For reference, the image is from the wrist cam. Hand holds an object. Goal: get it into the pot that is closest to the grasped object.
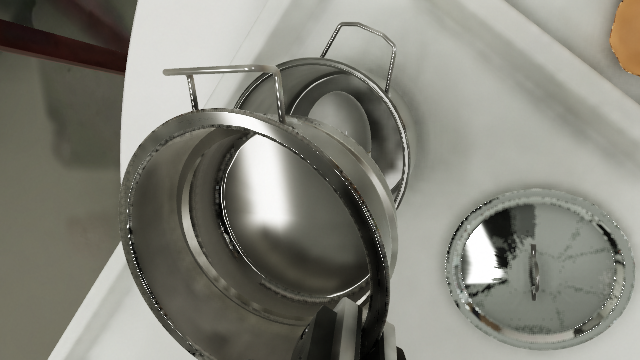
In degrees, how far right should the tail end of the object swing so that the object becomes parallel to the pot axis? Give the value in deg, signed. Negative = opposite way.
5
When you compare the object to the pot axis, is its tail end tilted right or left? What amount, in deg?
5° left
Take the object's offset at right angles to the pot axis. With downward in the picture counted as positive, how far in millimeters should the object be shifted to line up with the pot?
-15.6 mm
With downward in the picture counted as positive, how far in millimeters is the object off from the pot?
+15.6 mm
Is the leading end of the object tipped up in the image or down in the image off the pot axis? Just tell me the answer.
Up
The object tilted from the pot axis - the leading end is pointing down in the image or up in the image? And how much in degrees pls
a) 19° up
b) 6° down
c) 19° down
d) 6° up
d
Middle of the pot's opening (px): x=310, y=159
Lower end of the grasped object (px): x=300, y=213
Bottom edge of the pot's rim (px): x=310, y=246
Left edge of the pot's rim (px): x=228, y=155
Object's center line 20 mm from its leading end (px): x=277, y=233
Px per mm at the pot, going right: 1.9
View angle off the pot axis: 22°
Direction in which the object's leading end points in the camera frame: [0.38, -0.30, 0.87]
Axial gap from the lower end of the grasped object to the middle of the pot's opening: 37.5 mm
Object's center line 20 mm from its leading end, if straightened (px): x=281, y=229
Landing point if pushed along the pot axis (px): x=326, y=192
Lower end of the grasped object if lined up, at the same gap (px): x=280, y=175
